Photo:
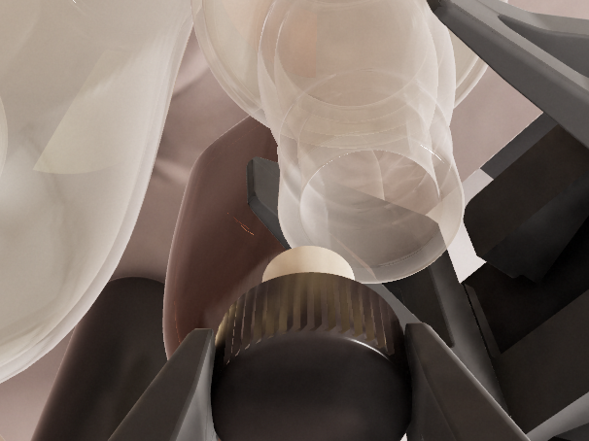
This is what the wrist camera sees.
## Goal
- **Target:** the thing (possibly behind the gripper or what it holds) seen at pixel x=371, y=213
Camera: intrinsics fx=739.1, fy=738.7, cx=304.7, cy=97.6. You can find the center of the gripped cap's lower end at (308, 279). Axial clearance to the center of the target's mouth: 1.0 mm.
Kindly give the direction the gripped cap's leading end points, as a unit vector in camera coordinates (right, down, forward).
[-0.01, -0.43, 0.90]
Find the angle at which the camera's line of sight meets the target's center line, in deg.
36 degrees
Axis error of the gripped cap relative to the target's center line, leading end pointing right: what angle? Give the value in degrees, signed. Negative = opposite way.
-2
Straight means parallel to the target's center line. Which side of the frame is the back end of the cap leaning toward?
Right
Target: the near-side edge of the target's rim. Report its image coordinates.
(370, 151)
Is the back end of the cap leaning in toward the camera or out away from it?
toward
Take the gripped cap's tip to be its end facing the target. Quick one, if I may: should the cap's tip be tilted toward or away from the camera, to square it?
Toward
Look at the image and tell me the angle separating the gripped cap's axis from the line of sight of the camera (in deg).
39 degrees
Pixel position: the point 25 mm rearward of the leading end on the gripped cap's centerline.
(311, 398)
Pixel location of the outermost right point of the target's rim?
(443, 210)
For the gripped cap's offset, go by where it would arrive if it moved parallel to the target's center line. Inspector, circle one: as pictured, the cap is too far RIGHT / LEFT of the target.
Left
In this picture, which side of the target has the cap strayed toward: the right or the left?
It has strayed toward the left.
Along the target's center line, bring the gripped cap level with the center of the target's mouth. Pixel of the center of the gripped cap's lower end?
(308, 275)
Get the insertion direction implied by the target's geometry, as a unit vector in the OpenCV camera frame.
[0.01, -0.46, 0.89]
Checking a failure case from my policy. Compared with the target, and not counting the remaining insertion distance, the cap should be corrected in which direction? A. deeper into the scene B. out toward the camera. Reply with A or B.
B
